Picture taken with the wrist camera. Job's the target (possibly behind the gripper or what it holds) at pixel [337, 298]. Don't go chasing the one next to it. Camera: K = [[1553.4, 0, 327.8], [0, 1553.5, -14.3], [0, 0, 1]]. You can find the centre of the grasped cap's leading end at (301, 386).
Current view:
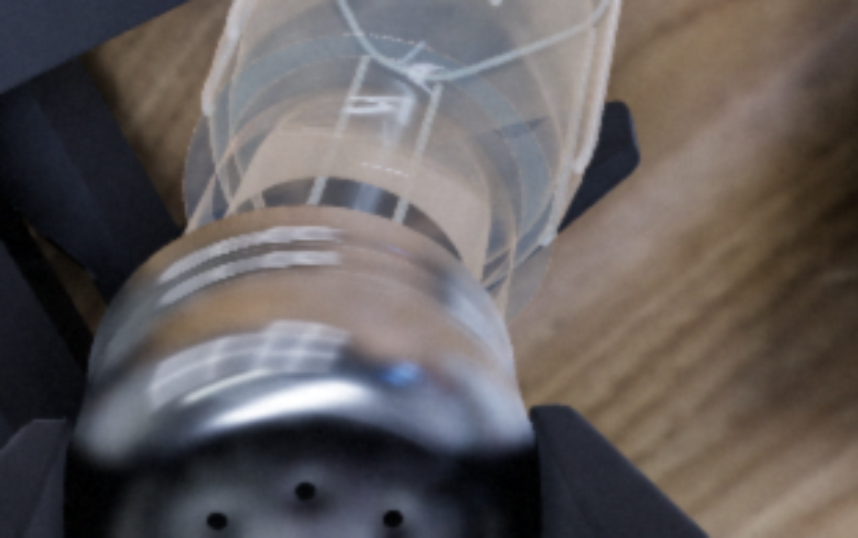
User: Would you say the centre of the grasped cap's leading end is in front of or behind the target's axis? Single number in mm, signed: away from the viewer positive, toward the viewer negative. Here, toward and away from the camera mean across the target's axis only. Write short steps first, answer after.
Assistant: Leading end at (301, 386), target at (337, 298)
Gap along the axis ≈ 18.2 mm
Pushed straight on, it lands at (344, 262)
Its miss has a component of 36.6 px toward the viewer
Scale that way ≈ 9.33 px/mm
Offset = 36.6 / 9.33 = 3.9 mm
Final answer: -3.9
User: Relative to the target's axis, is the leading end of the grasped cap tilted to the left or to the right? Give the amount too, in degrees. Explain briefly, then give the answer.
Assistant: Leading end at (301, 386)
10 mm back along its center line: (303, 474)
If it were straight, that would be at (273, 471)
The difference has a component of 29.8 px to the right
At about 13.84 px/mm, that's 29.8 / 13.84 = 2.2 mm
Its back end leans asin(2.2 / 10) = 13° that way, so its leading end points to the left
Final answer: Left, 13°
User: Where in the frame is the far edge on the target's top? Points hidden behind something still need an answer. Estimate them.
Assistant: (294, 425)
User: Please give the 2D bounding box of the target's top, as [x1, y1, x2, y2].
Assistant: [178, 151, 503, 434]
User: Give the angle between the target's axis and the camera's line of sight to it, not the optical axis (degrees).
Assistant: 35°
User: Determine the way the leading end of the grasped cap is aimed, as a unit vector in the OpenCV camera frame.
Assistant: [-0.03, -0.40, 0.92]
